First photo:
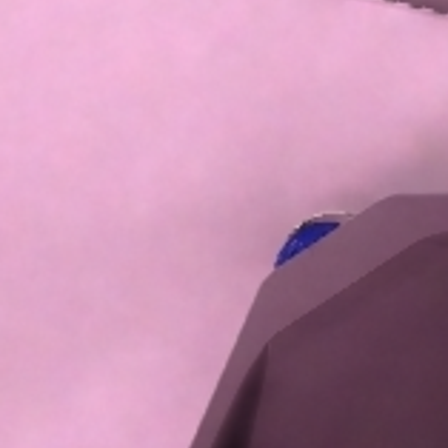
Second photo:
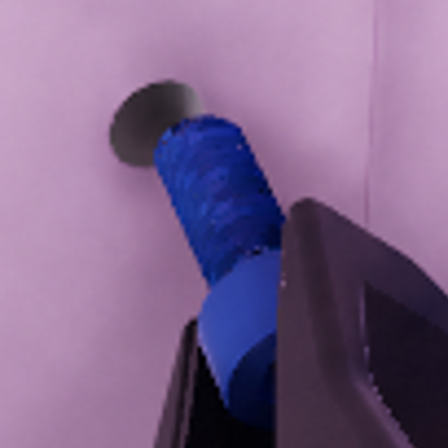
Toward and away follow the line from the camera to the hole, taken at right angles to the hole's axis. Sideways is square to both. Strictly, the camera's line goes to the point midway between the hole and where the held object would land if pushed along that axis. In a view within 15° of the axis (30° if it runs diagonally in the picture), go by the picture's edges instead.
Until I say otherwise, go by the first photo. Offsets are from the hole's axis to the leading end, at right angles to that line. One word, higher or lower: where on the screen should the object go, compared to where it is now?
lower
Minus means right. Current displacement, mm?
1.8 mm
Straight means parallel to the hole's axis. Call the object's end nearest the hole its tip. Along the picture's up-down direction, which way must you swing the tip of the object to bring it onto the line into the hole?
Downward
